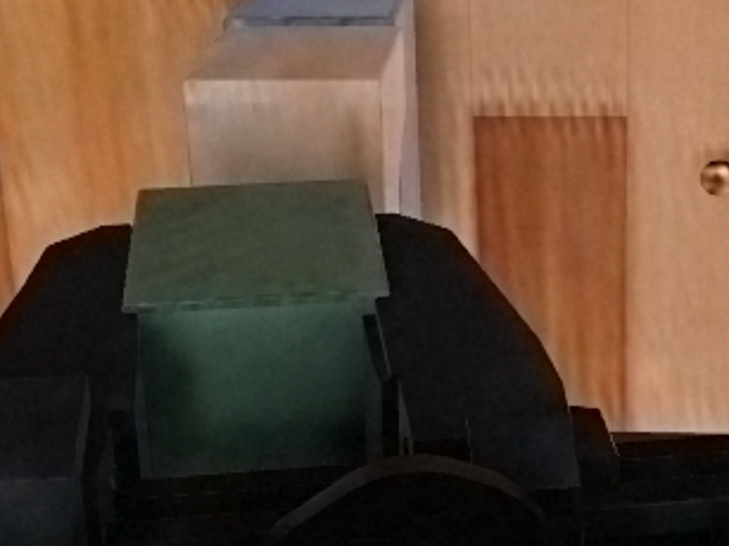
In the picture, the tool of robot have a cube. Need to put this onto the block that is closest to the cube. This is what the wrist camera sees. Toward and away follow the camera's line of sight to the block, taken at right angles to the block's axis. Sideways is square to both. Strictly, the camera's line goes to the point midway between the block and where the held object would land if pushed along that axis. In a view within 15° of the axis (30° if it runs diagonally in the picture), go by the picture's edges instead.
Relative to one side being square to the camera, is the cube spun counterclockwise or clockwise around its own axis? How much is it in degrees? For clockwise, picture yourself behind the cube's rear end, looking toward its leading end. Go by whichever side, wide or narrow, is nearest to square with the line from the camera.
counterclockwise, 1°
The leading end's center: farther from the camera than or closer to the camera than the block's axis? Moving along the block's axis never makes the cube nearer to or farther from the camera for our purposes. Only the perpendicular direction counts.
farther
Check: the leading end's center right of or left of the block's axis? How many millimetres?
right, 3.2 mm
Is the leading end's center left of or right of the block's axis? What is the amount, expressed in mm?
right, 3.2 mm
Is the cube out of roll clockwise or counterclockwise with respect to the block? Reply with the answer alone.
clockwise
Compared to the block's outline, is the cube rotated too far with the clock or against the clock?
with
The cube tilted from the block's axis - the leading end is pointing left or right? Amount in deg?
left, 13°
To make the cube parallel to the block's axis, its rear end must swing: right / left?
left
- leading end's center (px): (257, 288)
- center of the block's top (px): (285, 182)
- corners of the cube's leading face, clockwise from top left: (137, 186), (367, 175), (370, 383), (152, 396)
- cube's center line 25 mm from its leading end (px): (261, 400)
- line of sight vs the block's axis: 24°
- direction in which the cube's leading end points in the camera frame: [-0.09, -0.35, 0.93]
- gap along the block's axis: 31.4 mm
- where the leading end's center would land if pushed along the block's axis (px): (302, 195)
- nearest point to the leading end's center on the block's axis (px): (237, 272)
